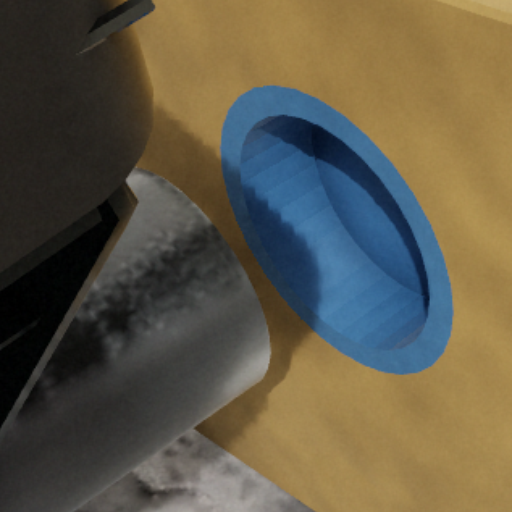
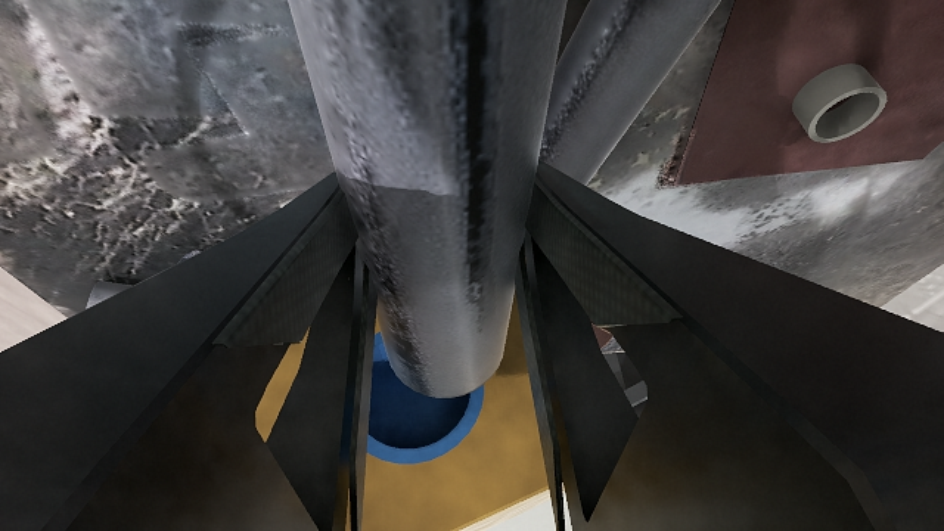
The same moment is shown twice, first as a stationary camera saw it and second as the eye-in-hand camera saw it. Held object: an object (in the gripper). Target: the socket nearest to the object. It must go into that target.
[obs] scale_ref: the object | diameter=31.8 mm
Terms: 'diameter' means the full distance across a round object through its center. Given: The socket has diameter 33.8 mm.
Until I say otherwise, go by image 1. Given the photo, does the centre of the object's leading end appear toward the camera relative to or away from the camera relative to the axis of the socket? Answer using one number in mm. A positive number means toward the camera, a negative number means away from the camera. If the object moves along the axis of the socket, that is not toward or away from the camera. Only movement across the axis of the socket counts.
-11.6
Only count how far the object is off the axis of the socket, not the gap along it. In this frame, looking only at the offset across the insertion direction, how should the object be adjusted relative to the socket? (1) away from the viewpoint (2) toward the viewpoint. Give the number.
2
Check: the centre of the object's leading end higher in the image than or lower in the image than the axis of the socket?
higher
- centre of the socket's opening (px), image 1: [330, 237]
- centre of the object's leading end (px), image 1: [186, 278]
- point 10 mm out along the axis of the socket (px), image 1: [270, 276]
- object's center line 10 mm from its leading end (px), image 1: [119, 319]
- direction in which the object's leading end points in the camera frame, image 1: [0.62, -0.49, 0.61]
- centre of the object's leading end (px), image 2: [445, 341]
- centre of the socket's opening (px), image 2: [411, 387]
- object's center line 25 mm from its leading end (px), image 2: [443, 293]
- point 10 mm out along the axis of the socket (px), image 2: [408, 374]
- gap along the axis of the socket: 14.0 mm
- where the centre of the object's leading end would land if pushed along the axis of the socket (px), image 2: [447, 361]
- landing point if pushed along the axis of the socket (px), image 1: [271, 227]
